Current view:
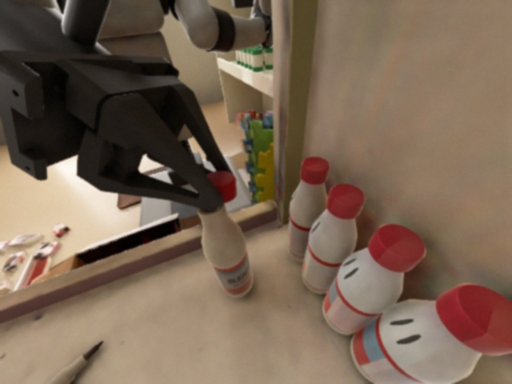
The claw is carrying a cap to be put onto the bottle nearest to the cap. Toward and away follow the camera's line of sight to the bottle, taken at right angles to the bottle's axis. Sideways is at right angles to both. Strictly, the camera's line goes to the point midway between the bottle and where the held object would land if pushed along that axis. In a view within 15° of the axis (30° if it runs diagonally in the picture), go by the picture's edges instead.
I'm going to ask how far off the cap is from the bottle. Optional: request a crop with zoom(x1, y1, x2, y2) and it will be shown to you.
zoom(160, 140, 260, 240)
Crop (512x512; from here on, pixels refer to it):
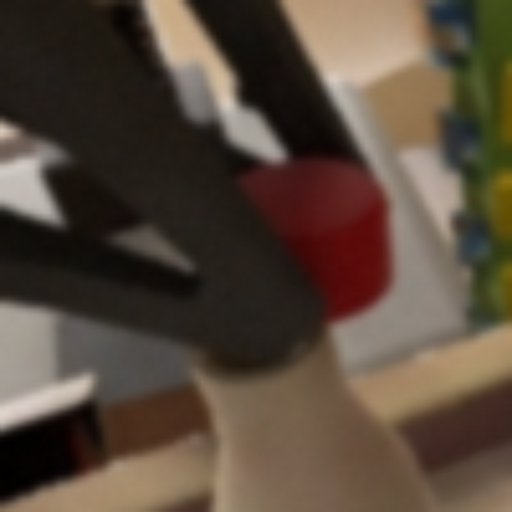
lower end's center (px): [311, 276]
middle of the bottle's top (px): [256, 328]
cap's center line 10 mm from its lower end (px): [304, 220]
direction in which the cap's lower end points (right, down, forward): [-0.01, 0.82, 0.57]
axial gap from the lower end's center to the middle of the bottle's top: 3.2 mm
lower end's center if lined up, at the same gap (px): [250, 313]
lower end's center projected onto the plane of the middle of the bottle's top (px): [315, 291]
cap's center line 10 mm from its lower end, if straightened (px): [296, 226]
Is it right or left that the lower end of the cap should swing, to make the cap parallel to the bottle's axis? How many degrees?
right, 8°
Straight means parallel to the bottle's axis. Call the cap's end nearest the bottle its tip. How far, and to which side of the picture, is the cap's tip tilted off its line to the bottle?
8° to the left
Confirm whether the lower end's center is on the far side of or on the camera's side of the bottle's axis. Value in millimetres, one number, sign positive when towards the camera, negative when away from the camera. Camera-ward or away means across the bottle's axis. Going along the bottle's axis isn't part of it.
-3.8
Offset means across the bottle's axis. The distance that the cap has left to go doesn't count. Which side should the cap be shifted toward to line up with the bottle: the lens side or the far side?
the lens side
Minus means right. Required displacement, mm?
10.0 mm
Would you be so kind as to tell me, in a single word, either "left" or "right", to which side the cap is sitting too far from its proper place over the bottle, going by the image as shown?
right
